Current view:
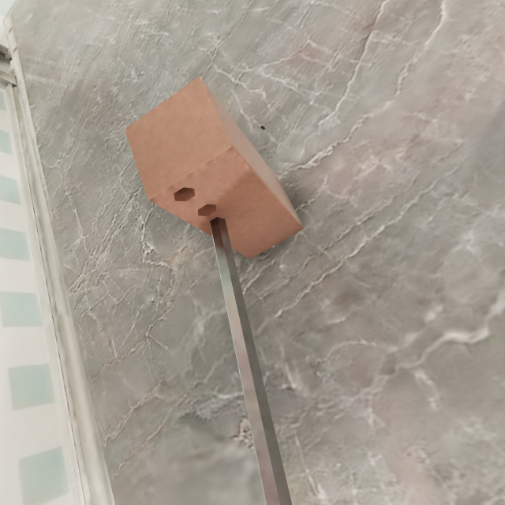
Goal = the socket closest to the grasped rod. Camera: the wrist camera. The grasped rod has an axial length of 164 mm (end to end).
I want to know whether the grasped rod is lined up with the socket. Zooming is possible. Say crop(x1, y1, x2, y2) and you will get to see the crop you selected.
crop(160, 180, 280, 300)
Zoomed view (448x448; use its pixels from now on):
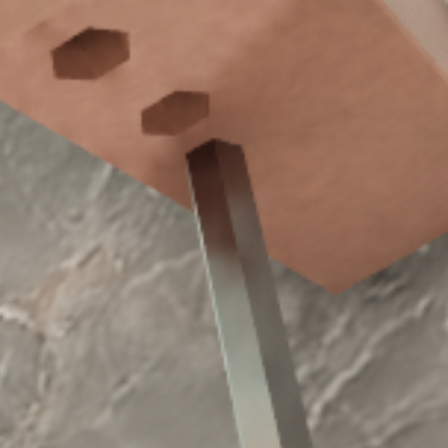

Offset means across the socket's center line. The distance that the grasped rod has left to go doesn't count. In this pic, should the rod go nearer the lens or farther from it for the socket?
Nearer

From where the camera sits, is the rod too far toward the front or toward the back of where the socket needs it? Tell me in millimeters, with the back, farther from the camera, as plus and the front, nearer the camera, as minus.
+3.9 mm

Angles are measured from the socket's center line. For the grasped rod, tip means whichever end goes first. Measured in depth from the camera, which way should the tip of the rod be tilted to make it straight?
Toward the camera

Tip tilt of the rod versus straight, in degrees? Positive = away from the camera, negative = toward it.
+14.9°

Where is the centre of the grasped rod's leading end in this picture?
(214, 161)

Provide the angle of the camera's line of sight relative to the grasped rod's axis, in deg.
46.9°

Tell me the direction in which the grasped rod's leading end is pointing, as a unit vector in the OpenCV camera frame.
[-0.21, -0.76, 0.61]

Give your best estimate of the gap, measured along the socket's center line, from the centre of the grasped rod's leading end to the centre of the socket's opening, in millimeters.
3.0 mm

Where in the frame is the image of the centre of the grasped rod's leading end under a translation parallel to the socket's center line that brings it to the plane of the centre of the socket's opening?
(201, 130)

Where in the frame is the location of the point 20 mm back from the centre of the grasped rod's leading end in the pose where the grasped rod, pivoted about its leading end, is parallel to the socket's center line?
(305, 381)

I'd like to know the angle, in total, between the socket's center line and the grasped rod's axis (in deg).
16.6°
